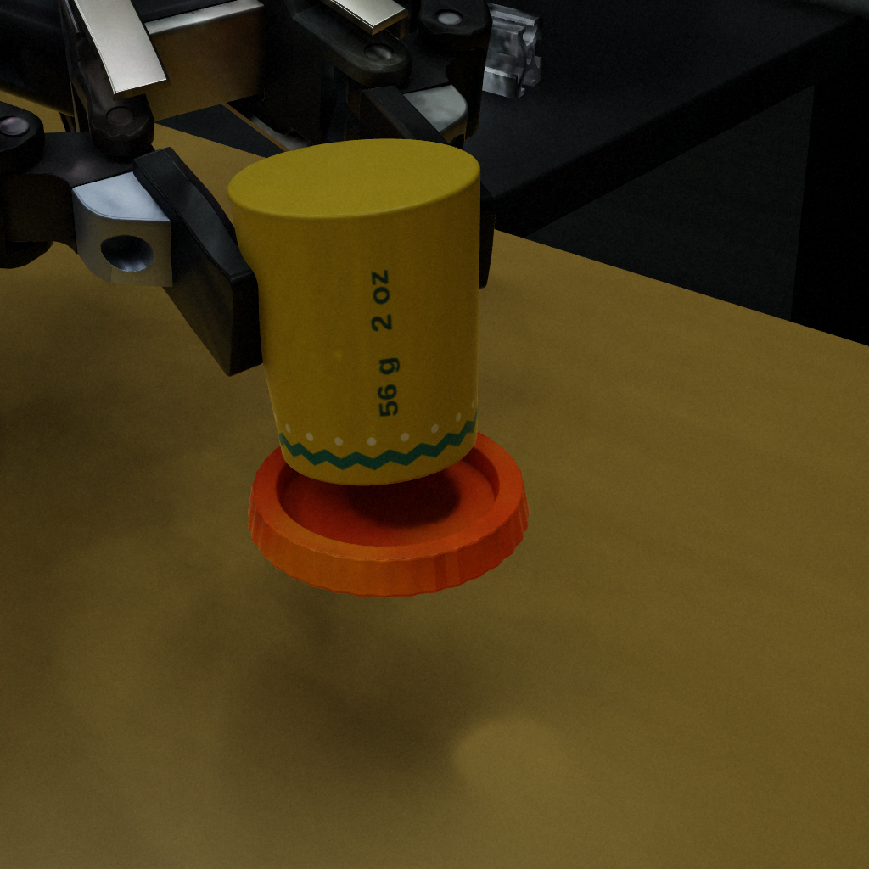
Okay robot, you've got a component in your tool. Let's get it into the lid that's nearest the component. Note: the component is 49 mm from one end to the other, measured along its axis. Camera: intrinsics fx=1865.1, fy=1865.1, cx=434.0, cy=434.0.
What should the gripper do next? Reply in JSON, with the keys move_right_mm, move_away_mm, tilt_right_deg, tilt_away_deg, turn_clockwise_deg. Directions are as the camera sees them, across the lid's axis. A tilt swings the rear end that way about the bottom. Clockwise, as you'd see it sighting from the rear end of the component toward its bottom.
{"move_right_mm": 1.3, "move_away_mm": -2.2, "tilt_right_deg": 4, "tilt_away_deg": -6, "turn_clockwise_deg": 0}
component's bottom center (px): (379, 442)
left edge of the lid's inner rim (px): (276, 485)
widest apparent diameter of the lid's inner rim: 220 px
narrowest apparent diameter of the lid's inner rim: 118 px
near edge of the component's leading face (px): (379, 486)
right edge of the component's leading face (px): (477, 434)
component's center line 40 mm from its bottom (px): (358, 226)
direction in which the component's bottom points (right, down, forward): [0.08, 0.90, 0.42]
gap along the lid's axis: 6.9 mm
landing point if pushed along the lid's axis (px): (380, 475)
